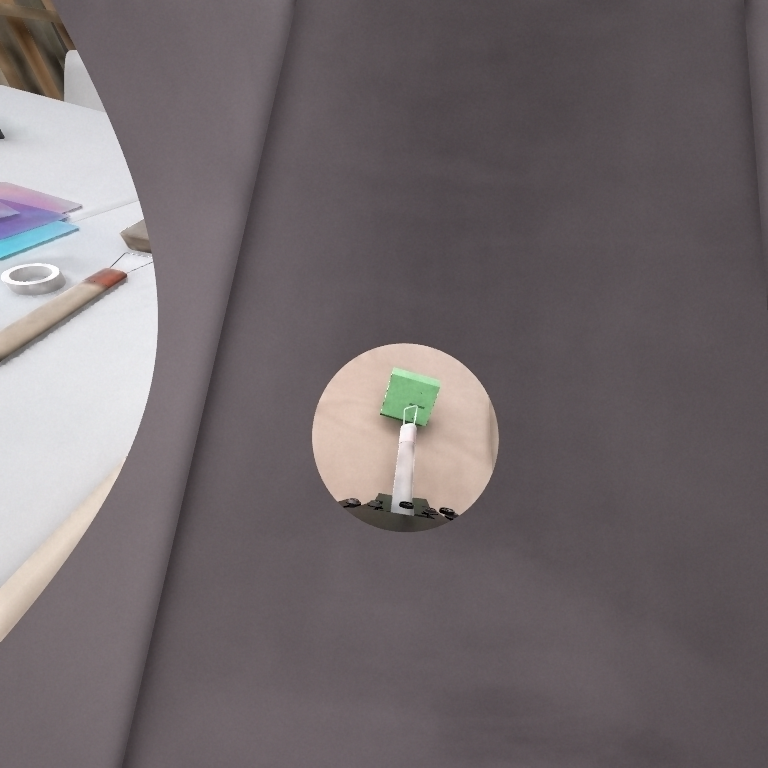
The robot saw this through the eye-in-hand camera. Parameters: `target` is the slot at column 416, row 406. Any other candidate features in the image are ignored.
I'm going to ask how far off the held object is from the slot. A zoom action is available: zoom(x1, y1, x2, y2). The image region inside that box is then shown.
zoom(360, 360, 460, 460)
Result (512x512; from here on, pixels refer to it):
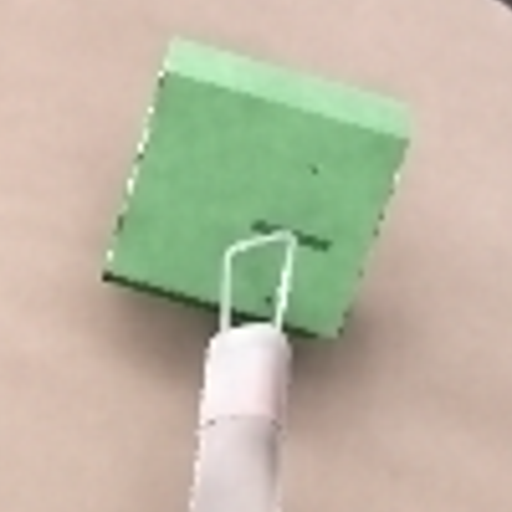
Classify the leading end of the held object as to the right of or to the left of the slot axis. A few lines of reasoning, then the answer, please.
Leading end at (260, 238), slot at (291, 236)
Gap along the axis ≈ 1.3 mm
Pushed straight in, it lands at (261, 235)
Its miss has a component of 30.4 px to the left
Scale that way ≈ 5.93 px/mm
Offset = 30.4 / 5.93 = 5.1 mm
Answer: Left
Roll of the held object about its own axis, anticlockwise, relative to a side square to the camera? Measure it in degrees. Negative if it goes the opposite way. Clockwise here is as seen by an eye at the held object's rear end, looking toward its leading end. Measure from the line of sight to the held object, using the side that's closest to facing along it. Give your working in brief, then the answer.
Across its leading end, its midline runs from (229, 246) to (292, 230)
Square to the camera, that would run from (227, 235) to (293, 241)
So it's rolled about 24° anticlockwise
Answer: 24
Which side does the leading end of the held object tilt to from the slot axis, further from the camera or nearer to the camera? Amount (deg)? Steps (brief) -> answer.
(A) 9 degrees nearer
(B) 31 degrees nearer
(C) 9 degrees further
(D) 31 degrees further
If it were straight, the held object would be seen about 27° from end-on
It's seen about 36° from end-on
Its rear end leans 36 - 27 = 9° further from the camera, so its leading end points nearer to the camera
Answer: A
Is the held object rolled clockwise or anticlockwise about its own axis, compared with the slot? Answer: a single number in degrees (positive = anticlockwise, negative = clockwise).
36
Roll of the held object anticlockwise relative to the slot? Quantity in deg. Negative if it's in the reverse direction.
36
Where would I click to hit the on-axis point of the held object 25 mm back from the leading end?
(252, 334)
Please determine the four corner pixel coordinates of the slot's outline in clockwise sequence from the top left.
(253, 219), (332, 242), (328, 252), (250, 230)
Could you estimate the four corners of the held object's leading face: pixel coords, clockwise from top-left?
(228, 244), (291, 228), (293, 233), (230, 248)
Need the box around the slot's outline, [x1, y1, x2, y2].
[250, 219, 332, 252]
